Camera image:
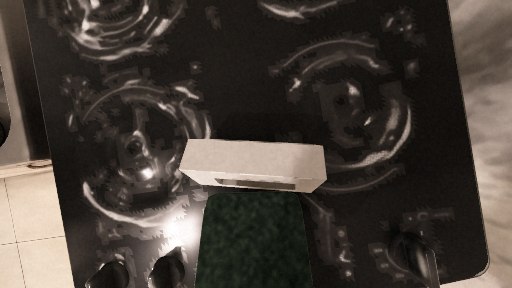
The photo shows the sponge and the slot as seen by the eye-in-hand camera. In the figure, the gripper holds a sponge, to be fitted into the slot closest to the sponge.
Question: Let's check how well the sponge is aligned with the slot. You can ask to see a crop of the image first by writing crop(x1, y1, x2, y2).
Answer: crop(160, 108, 340, 288)
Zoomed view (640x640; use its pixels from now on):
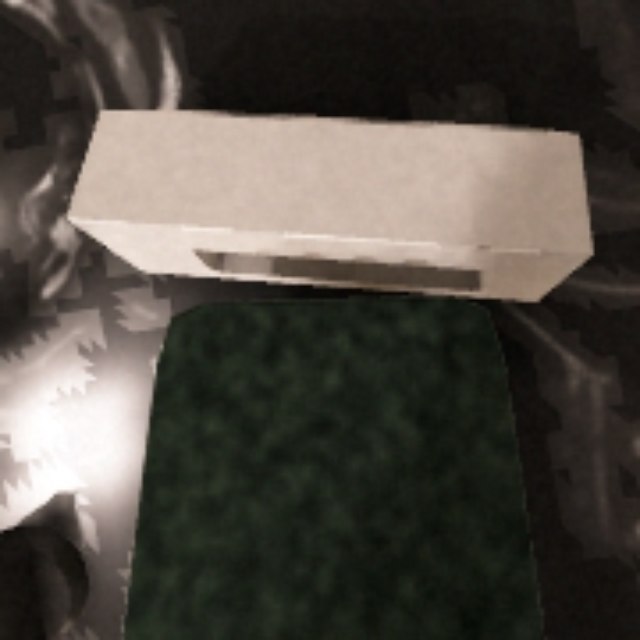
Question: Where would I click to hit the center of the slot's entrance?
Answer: (342, 271)
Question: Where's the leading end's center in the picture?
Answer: (330, 304)
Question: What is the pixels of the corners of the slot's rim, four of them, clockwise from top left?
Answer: (189, 249), (497, 271), (481, 292), (212, 271)
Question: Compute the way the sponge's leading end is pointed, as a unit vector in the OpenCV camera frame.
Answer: [-0.02, -0.88, 0.48]
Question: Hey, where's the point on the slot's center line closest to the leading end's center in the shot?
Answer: (338, 313)
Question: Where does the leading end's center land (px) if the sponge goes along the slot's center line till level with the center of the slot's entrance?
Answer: (334, 259)
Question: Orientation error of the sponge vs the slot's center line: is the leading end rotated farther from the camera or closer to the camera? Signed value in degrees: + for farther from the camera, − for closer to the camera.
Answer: +1
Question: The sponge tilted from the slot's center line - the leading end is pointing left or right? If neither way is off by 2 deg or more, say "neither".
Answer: Left
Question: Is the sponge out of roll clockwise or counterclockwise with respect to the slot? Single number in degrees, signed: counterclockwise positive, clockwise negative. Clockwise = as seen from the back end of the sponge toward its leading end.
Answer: -2
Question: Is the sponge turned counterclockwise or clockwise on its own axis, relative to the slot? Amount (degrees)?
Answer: 2 deg clockwise
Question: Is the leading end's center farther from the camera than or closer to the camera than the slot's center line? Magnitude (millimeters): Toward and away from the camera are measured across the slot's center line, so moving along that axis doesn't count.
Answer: Can't tell exactly from this view: somewhere between 16 mm closer and 1 mm farther. I'd look again from closer, or from another side.
